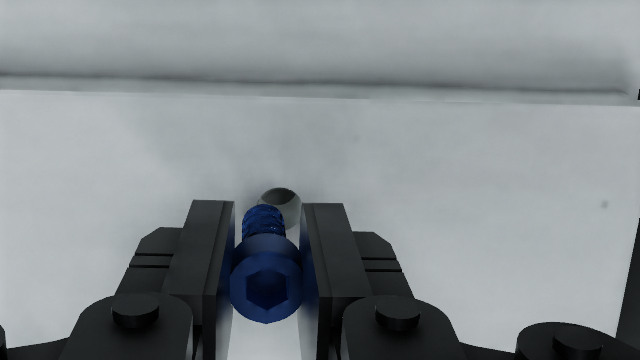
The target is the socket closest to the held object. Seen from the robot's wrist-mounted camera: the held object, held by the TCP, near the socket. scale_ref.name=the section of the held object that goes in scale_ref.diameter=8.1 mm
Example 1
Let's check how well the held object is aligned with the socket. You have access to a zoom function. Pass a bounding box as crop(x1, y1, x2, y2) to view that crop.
crop(180, 160, 350, 330)
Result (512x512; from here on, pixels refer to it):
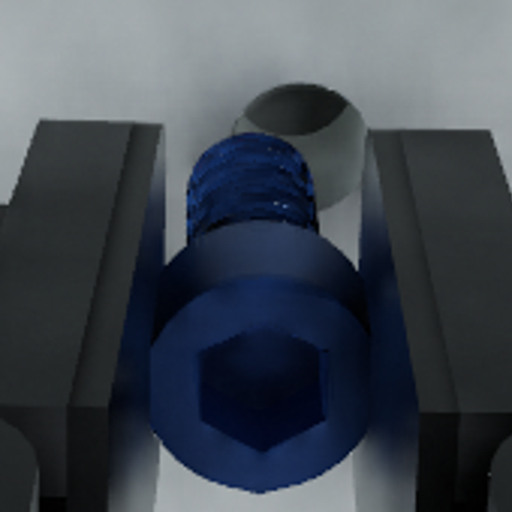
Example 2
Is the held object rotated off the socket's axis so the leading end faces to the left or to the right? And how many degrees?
0°
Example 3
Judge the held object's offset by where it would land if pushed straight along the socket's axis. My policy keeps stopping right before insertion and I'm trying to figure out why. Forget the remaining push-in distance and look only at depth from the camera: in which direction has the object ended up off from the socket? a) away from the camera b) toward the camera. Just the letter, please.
a
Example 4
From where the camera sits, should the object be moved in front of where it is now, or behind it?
in front
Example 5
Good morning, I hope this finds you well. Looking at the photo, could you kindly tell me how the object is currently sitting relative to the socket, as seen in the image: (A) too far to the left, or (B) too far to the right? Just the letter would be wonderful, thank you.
A
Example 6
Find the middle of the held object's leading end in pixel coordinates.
(250, 188)
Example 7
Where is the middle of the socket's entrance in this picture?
(300, 149)
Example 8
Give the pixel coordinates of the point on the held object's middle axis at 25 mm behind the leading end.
(261, 360)
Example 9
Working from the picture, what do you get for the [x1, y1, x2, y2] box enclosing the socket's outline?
[232, 84, 367, 212]
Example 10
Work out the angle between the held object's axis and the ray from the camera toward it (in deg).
22°
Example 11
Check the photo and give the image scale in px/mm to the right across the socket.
15.3
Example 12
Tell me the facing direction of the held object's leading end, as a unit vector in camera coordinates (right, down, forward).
[-0.10, -0.32, 0.94]
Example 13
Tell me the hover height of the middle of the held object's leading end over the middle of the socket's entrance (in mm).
2.3 mm
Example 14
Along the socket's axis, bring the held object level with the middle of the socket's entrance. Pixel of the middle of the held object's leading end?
(249, 175)
